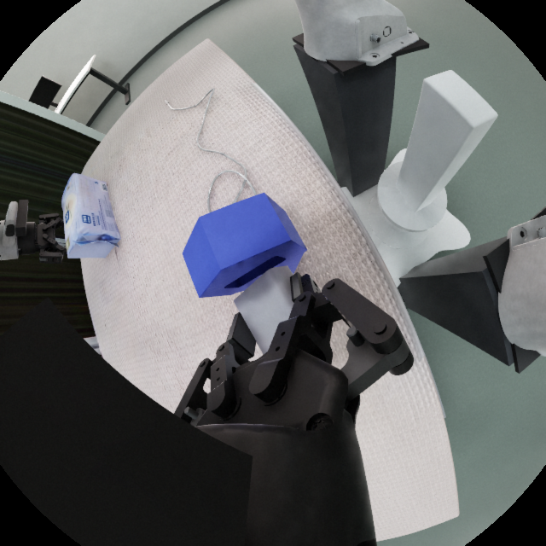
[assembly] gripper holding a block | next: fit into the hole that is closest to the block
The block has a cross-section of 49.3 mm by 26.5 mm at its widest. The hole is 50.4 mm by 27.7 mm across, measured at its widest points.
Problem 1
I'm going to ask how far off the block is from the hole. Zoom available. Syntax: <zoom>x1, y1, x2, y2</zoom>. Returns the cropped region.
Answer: <zoom>210, 230, 320, 340</zoom>
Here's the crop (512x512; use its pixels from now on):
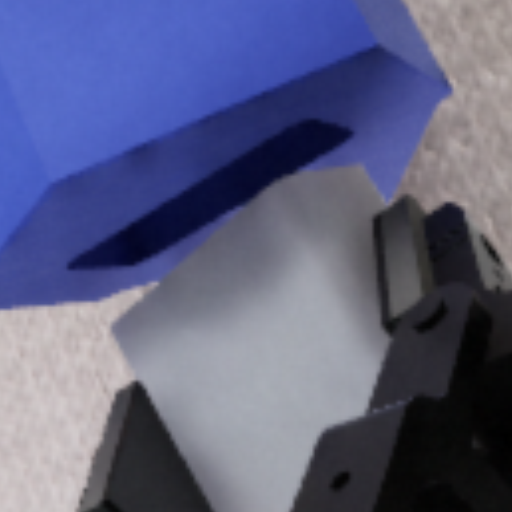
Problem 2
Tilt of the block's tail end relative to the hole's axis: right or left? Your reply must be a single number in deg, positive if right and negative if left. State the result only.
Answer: +4.1
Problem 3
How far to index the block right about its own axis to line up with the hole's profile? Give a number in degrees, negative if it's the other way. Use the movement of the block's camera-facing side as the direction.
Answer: +16.0
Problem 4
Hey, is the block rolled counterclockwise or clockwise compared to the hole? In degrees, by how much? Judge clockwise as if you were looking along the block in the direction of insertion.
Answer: 16.0° counterclockwise
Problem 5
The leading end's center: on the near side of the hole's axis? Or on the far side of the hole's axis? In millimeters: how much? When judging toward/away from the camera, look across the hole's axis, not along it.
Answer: Hard to tell from this view: probably between 3.0 mm to the near side and 10.0 mm to the far side. I'd look again from closer, or from another side.
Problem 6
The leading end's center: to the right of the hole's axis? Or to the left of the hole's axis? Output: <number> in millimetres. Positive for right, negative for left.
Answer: -0.4
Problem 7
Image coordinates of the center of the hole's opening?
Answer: (211,200)
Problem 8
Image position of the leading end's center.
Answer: (232,250)
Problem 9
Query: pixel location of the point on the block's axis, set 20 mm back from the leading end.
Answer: (291,350)
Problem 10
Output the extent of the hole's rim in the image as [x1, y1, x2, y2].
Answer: [56, 115, 361, 270]
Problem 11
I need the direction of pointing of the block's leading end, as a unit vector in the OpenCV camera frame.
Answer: [-0.50, -0.83, 0.25]
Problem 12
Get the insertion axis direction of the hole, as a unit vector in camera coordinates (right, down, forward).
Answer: [-0.44, -0.87, 0.20]
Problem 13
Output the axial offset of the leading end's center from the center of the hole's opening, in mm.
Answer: 8.7
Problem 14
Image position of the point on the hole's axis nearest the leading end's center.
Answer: (233,245)
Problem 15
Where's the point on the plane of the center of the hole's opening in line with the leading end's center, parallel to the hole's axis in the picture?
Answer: (211,205)
